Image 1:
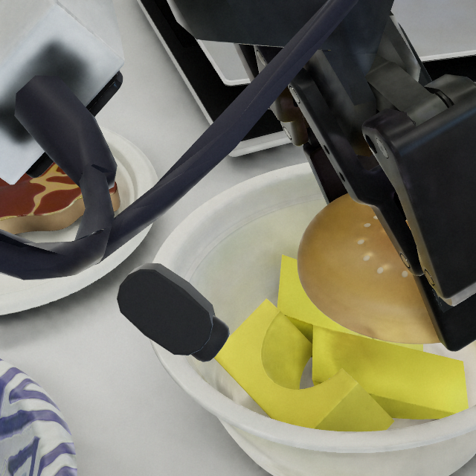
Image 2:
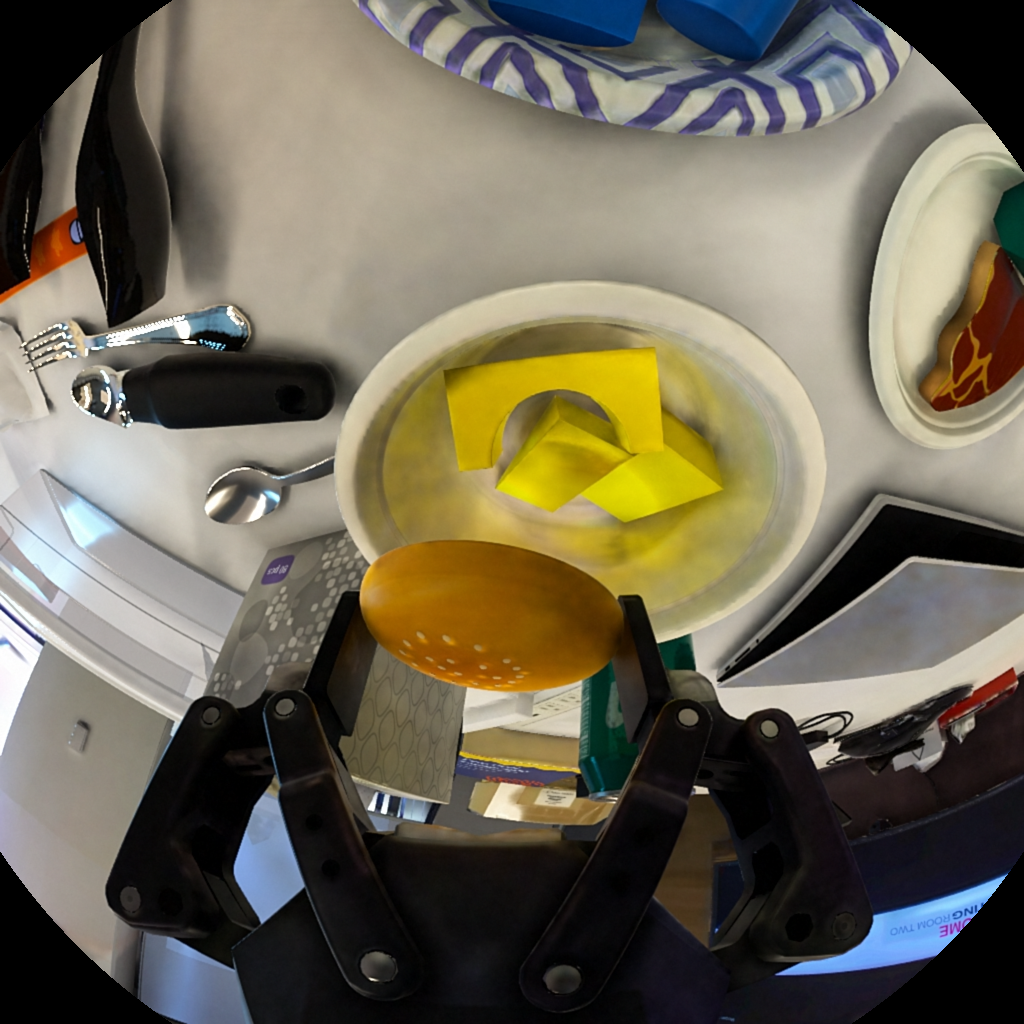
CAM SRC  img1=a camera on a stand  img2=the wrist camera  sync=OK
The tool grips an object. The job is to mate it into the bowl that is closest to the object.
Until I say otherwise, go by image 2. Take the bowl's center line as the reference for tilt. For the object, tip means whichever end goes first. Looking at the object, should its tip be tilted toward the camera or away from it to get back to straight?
away
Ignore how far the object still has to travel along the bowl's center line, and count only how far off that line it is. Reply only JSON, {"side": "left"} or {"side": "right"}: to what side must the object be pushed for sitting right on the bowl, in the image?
{"side": "right"}
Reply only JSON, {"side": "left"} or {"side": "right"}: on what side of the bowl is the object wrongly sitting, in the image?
{"side": "left"}
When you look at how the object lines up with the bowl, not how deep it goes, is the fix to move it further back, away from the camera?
No
